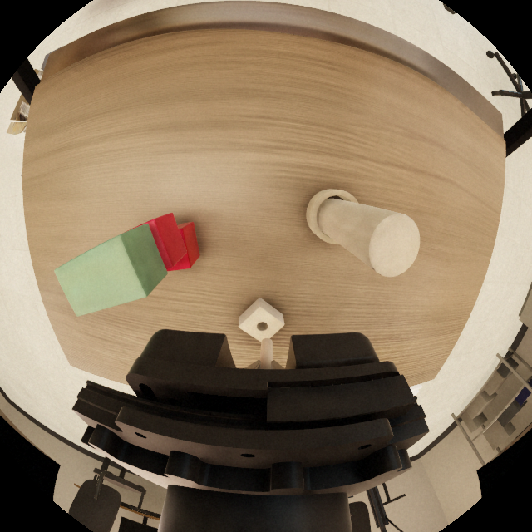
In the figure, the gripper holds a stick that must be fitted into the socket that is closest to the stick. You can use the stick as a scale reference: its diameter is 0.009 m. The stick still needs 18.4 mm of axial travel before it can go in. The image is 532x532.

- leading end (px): (266, 342)
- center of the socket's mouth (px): (262, 326)
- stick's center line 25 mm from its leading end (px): (266, 364)
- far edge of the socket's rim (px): (262, 331)
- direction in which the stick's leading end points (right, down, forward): [0.02, -0.36, 0.93]
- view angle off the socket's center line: 36 degrees
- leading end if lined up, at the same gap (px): (263, 340)
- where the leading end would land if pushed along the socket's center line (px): (265, 328)

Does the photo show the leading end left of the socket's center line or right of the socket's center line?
right

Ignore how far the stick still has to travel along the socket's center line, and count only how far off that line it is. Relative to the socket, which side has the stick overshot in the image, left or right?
Right

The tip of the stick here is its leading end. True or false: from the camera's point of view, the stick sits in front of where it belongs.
False

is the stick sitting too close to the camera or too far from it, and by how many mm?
too far from the camera, 2 mm

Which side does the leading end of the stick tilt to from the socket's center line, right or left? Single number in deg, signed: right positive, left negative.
4
